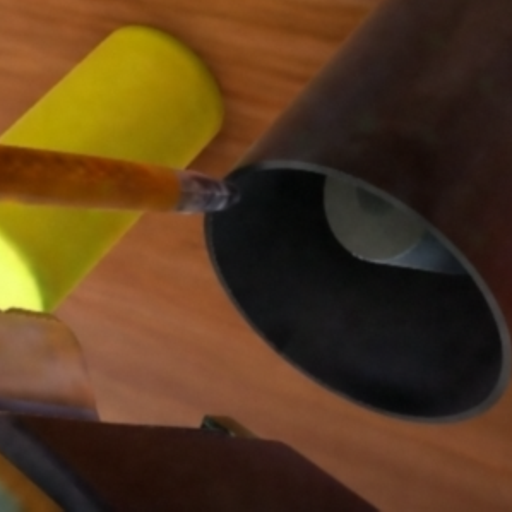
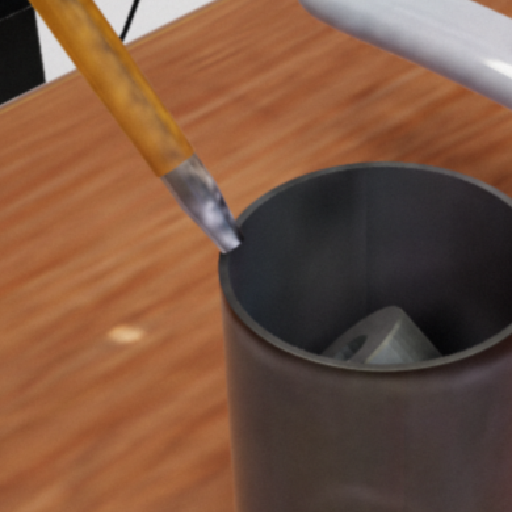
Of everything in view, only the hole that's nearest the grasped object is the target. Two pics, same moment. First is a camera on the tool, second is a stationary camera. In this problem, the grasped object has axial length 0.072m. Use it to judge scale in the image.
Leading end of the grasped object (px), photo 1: [230, 195]
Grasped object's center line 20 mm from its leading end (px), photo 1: [122, 185]
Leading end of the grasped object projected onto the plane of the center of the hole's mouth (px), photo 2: [345, 370]
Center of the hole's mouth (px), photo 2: [347, 352]
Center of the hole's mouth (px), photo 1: [377, 192]
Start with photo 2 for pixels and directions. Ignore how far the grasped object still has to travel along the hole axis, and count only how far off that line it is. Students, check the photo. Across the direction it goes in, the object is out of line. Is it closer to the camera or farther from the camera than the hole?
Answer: Closer
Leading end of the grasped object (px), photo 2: [233, 245]
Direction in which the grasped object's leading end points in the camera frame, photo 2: [0.57, 0.80, 0.21]
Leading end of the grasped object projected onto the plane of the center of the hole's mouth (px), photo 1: [344, 216]
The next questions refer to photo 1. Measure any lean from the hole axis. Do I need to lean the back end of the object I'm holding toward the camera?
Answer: No.
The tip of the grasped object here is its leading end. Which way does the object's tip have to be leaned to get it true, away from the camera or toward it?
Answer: Toward
